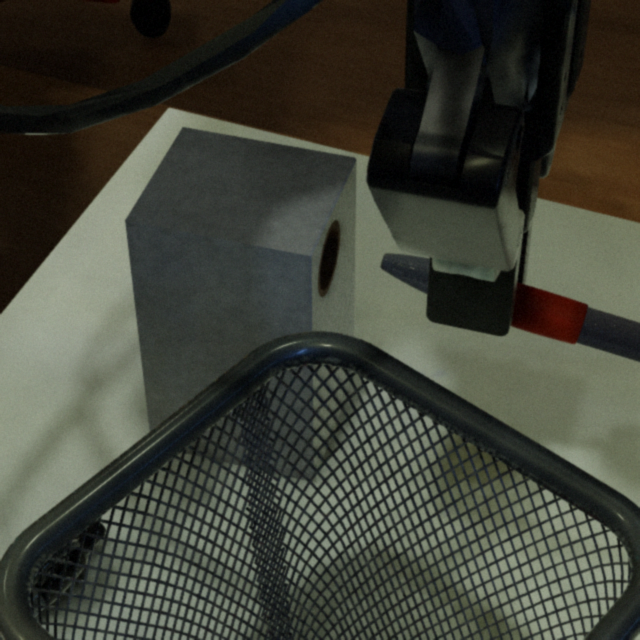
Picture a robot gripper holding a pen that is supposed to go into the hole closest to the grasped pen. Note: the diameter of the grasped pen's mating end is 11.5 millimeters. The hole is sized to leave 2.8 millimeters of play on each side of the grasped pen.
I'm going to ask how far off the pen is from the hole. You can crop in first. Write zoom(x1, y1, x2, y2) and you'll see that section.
zoom(280, 160, 470, 350)
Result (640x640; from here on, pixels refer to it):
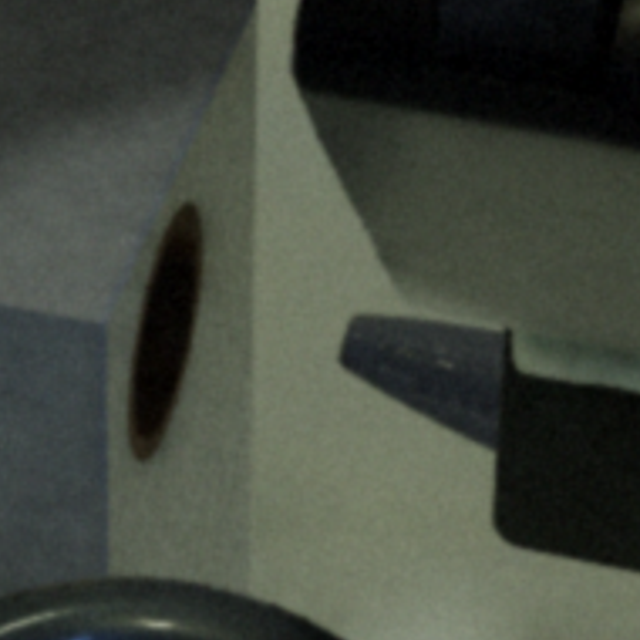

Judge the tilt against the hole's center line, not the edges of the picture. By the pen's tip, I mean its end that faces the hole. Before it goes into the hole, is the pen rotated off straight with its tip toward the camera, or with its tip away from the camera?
It's rotated with its tip toward the camera.

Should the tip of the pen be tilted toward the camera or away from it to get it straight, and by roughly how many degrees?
Away from the camera, 6°

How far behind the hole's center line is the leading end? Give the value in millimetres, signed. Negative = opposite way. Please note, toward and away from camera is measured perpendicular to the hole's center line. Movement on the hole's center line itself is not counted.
6

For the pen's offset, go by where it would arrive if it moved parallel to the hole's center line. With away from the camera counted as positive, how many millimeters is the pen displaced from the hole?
6 mm

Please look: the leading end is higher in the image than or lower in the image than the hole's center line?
higher

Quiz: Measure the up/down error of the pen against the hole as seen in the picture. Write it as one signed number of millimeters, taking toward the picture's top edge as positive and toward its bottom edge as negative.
+2 mm

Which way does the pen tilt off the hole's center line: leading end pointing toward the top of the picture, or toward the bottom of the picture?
up

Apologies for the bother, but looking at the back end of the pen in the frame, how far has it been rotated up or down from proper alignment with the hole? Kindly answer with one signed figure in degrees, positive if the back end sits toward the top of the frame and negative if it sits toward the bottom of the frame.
-7°

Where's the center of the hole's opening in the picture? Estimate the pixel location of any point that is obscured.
[165, 332]

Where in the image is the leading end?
[345, 338]

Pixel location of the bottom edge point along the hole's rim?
[145, 440]

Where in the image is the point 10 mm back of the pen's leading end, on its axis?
[467, 377]

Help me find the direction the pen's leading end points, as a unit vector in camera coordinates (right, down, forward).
[-0.95, -0.31, 0.11]

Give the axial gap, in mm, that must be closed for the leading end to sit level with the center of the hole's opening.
13 mm

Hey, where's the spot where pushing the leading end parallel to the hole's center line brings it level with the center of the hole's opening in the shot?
[186, 308]
